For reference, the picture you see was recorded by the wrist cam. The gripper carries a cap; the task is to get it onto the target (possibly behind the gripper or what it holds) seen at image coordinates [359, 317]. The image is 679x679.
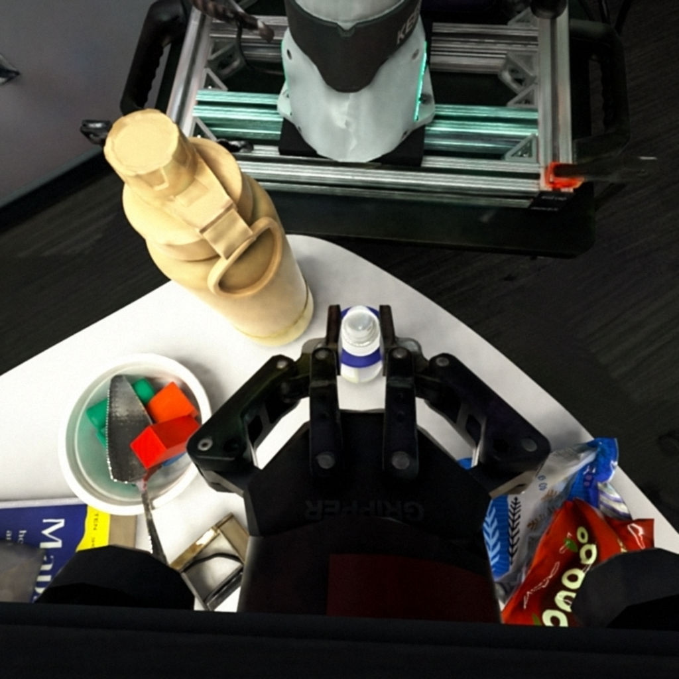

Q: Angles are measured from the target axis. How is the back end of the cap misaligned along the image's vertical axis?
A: Tilted down
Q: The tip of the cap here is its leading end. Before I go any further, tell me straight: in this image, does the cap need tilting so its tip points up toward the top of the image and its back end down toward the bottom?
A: No
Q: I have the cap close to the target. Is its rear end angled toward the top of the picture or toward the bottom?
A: Bottom
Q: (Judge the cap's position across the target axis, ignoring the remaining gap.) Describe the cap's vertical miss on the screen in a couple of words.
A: Too far down
